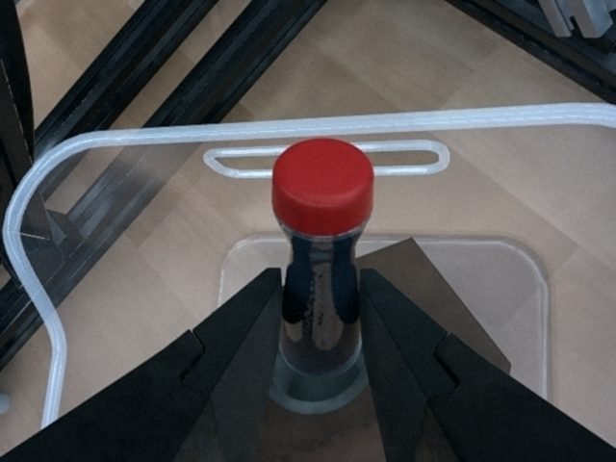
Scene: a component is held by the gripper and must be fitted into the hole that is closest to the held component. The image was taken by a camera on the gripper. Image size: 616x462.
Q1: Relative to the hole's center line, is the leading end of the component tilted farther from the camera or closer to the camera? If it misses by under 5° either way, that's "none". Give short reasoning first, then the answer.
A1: Leading end at (320, 341)
50 mm back along its center line: (322, 217)
If it were straight, that would be at (278, 198)
The difference has a component of 25.8 px closer to the camera
At about 3.11 px/mm, that's 25.8 / 3.11 = 8.3 mm
Its tail end leans asin(8.3 / 50) = 10° that way, so its leading end points farther from the camera
Final answer: farther
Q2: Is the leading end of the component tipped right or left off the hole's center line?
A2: left
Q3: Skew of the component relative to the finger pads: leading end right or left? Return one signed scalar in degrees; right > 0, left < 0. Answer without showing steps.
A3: -1
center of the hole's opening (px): (316, 356)
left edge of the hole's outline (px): (270, 371)
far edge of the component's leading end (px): (310, 306)
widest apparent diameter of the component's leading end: 82 px
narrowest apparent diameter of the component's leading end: 74 px
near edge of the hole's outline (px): (328, 399)
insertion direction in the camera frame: [0.19, 0.73, 0.65]
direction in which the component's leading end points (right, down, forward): [0.01, 0.65, 0.76]
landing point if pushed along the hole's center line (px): (324, 355)
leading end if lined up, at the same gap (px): (311, 342)
